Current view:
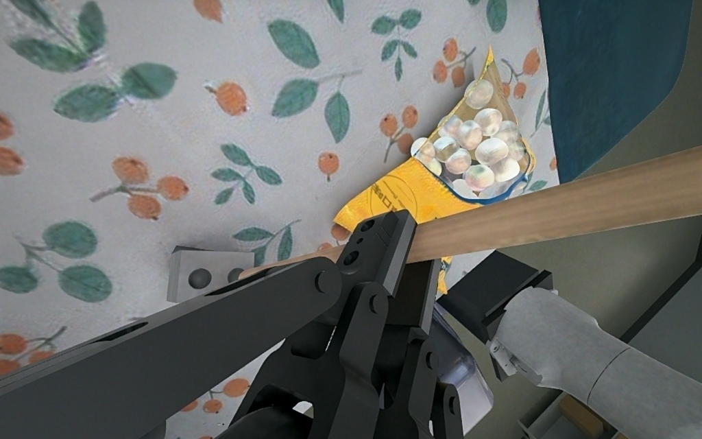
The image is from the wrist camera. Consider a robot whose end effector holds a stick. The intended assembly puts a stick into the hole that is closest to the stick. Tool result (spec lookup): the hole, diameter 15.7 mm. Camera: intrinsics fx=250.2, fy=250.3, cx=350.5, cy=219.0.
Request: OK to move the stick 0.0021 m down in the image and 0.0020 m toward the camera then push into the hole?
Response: Not yet. That move goes the wrong way. Tilt the stick's back end 4° down in the image, pivoting on its leading end. Move the stick 0.0021 m up in the image and 0.0020 m toward the camera. Then slide it straight in.
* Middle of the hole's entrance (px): [237, 277]
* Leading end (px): [247, 279]
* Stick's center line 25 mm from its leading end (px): [262, 275]
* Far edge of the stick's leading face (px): [256, 278]
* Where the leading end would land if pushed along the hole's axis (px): [239, 279]
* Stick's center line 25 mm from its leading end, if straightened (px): [261, 278]
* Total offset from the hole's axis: 0.0029 m
